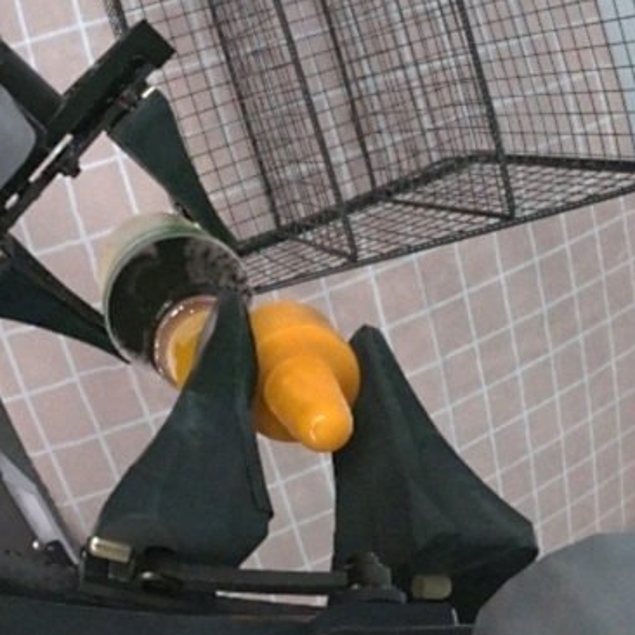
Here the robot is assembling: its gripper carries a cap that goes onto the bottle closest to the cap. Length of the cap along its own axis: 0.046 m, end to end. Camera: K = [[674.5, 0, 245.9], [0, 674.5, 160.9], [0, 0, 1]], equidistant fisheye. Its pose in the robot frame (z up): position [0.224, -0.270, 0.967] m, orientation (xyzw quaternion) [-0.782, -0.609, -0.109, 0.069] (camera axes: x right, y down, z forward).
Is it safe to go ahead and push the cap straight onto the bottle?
No. Swing the cap's back end 6° right, pivoting on its leading end. Move the cap 13.0 mm left and 5.6 mm down in the image. Then guide it straight on.
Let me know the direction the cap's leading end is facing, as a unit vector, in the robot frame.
[0.01, 0.11, -0.99]
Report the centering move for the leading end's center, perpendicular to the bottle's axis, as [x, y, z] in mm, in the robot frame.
[2.3, -14.0, 0.0]
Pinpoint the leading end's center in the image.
(282, 359)
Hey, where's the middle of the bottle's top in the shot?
(222, 369)
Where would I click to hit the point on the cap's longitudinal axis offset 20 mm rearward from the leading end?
(299, 387)
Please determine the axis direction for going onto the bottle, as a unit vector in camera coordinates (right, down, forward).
[-0.25, -0.03, 0.97]
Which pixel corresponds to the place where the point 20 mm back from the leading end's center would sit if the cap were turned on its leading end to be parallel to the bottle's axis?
(308, 385)
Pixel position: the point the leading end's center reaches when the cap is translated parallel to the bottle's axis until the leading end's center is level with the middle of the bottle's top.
(268, 346)
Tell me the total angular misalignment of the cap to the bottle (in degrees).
7
